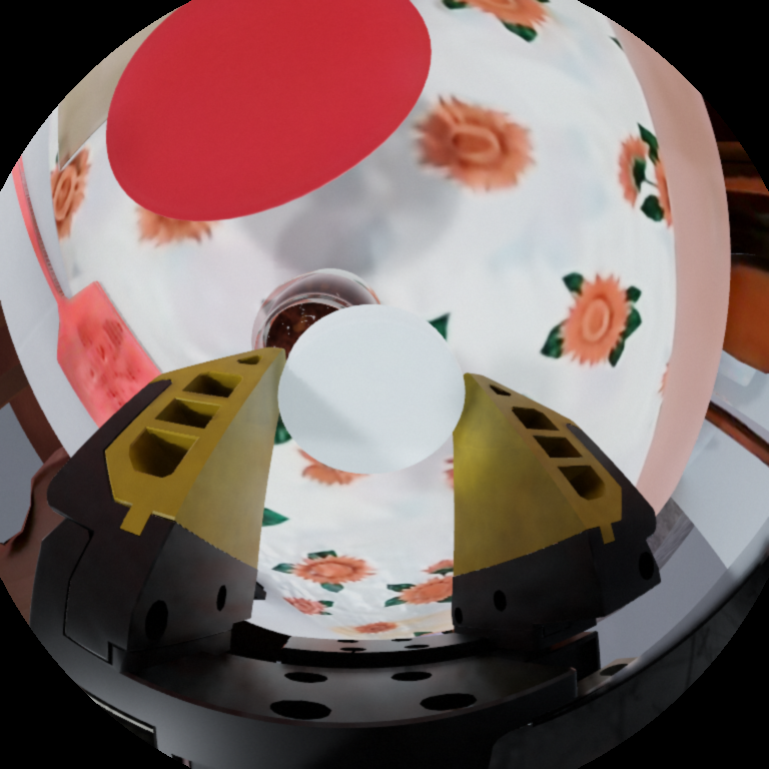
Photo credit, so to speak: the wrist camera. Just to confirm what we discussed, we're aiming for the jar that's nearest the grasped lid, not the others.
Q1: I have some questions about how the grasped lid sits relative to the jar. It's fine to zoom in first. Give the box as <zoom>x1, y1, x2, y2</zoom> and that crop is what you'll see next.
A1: <zoom>230, 170, 580, 520</zoom>
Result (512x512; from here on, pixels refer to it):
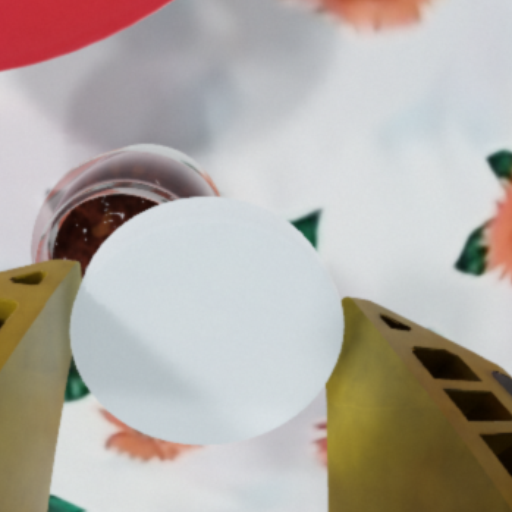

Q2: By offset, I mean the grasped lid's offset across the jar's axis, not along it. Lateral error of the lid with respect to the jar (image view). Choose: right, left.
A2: Right

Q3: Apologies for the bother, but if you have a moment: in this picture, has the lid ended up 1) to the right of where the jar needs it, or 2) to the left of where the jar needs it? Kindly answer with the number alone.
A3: 1

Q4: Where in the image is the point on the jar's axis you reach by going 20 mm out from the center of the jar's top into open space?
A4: (107, 310)

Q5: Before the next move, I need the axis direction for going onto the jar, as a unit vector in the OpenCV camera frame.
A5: [-0.07, -0.43, 0.90]

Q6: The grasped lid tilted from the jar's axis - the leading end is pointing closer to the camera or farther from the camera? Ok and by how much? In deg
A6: 5 degrees closer

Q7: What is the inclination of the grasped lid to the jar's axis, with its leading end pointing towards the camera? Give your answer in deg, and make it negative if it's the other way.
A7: 5

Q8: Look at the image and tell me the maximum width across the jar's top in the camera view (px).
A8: 184

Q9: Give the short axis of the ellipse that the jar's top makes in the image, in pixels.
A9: 171

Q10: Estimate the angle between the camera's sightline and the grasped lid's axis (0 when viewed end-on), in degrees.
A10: 32

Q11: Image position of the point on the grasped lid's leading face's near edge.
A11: (237, 199)

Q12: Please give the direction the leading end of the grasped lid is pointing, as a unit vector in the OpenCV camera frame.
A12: [-0.08, -0.52, 0.85]

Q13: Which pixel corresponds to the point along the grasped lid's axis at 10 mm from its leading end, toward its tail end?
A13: (208, 348)

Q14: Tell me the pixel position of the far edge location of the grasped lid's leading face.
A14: (183, 413)

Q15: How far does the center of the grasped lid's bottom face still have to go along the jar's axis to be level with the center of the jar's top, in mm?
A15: 25.3 mm

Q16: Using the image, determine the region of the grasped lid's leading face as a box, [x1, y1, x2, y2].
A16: [79, 197, 331, 414]

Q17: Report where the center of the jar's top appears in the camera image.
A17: (120, 279)

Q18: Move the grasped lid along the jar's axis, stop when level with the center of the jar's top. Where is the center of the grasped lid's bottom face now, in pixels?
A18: (203, 280)
